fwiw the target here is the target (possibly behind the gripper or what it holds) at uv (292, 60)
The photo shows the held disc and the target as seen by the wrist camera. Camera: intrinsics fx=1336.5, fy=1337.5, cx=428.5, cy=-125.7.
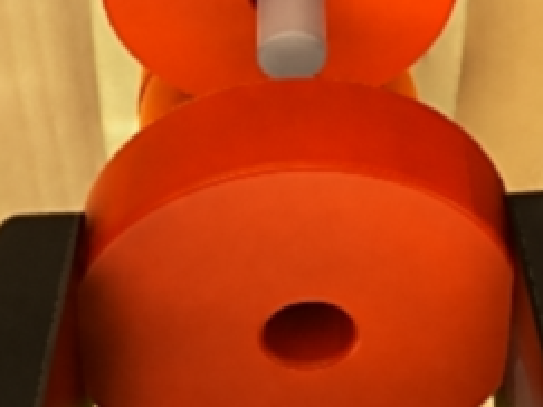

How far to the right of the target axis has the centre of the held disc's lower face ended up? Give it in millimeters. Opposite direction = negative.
0
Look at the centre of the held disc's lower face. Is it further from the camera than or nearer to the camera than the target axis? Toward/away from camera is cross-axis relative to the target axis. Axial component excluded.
Further
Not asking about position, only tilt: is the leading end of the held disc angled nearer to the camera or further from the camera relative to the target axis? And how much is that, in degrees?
Further, 6°
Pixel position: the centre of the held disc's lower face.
[299, 240]
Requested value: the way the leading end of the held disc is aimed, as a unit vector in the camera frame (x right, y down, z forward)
[-0.09, -0.52, 0.85]
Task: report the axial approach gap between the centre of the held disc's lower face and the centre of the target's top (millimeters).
20 mm
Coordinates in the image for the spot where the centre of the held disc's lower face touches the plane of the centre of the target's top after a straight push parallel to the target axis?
[295, 75]
